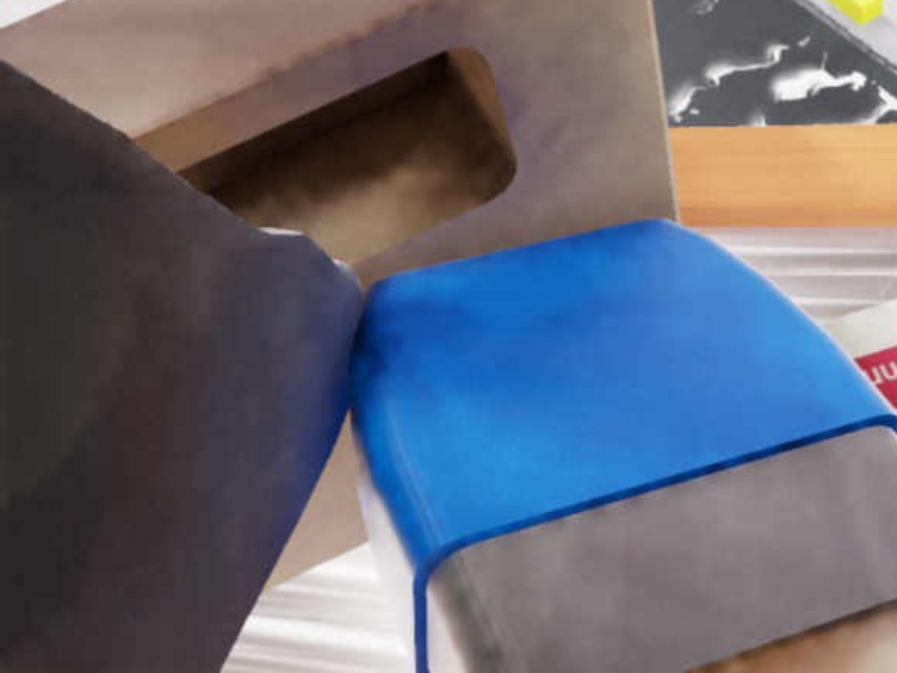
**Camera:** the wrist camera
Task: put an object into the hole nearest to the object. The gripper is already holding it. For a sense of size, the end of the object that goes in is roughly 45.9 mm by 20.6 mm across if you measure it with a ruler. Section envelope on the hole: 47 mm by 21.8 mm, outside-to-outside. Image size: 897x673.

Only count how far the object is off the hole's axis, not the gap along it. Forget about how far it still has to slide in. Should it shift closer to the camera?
Yes

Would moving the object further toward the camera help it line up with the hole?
Yes

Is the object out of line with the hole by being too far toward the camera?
No

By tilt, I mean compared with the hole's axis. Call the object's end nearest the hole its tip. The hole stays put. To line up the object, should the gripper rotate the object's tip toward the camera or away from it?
Rotate the tip 6° toward the camera.

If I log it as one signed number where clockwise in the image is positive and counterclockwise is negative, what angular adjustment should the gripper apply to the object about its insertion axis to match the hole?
-17°

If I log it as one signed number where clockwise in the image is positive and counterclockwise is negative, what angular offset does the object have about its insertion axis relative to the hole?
17°

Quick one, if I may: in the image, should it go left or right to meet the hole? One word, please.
left

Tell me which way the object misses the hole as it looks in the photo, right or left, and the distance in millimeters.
Right, 16.3 millimeters
